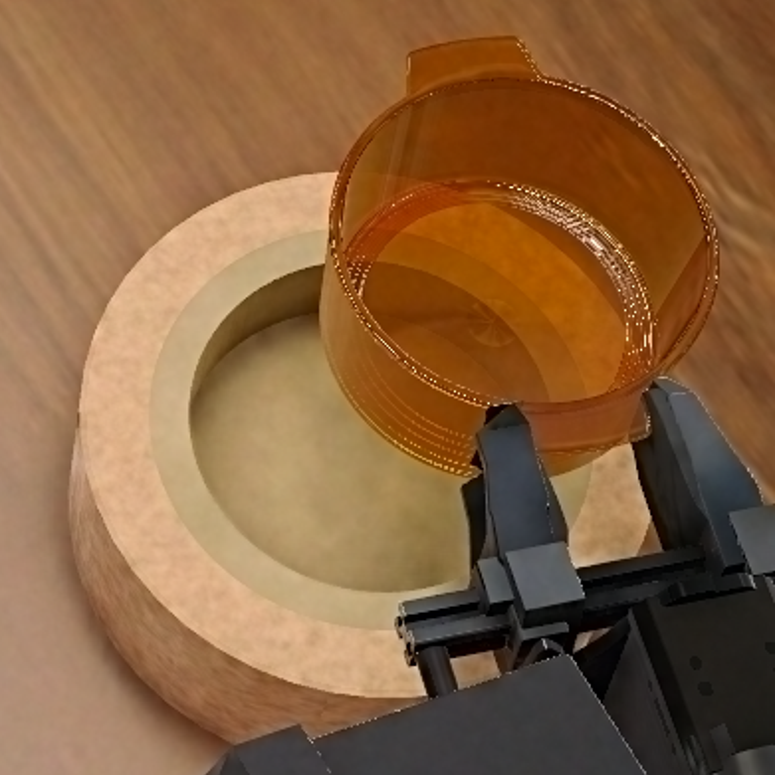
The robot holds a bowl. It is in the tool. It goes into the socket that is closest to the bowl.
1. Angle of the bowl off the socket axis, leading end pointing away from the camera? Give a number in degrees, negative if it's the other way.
0.0
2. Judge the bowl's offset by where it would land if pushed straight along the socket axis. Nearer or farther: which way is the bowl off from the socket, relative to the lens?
Farther
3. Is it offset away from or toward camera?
Away
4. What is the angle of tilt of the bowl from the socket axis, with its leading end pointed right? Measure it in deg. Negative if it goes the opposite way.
+0.3
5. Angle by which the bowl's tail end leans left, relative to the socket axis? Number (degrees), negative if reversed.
+0.3
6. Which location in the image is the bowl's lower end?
(491, 327)
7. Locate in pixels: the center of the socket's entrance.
(373, 421)
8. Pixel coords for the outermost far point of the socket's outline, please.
(428, 272)
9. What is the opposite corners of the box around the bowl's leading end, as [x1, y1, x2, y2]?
[318, 178, 662, 483]
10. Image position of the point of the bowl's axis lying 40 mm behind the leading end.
(525, 237)
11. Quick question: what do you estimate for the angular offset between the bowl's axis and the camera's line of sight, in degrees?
30.5°
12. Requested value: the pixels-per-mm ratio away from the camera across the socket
3.9
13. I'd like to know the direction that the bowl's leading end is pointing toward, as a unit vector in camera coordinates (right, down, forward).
[-0.11, 0.45, 0.89]
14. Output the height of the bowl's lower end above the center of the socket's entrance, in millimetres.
12.0 mm
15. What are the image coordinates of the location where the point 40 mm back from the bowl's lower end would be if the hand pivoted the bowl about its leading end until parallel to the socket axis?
(526, 237)
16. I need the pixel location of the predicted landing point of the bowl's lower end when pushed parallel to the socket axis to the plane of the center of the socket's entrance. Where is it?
(481, 351)
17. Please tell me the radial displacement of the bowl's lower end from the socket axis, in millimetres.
31.9 mm
